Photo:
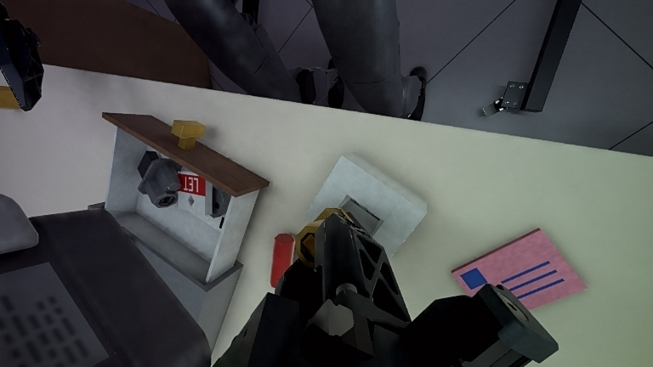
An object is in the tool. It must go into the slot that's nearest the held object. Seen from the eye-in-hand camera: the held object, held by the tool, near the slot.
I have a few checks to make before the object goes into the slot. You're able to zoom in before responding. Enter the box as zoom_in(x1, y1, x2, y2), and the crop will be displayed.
zoom_in(270, 160, 420, 310)
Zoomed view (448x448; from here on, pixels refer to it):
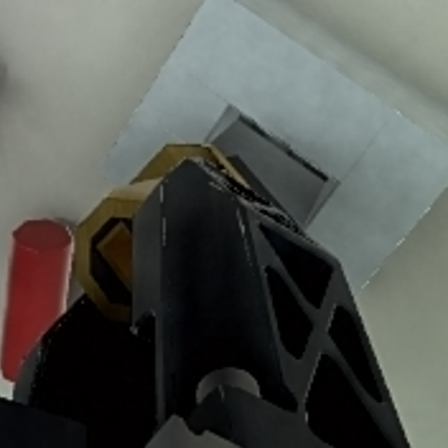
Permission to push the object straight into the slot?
Not yet. Tilt the object's rear end 8 degrees right and 10 degrees down in the image, pivoting on its leading end. Twist it 9 degrees counterclockwise, as seen from its rear end. Move the object 8 mm up in the image. Then slide it straight in.
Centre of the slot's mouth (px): (266, 167)
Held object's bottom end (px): (259, 209)
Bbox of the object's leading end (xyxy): [208, 151, 314, 269]
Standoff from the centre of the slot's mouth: 6 mm
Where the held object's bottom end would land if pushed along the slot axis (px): (265, 201)
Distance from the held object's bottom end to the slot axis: 8 mm
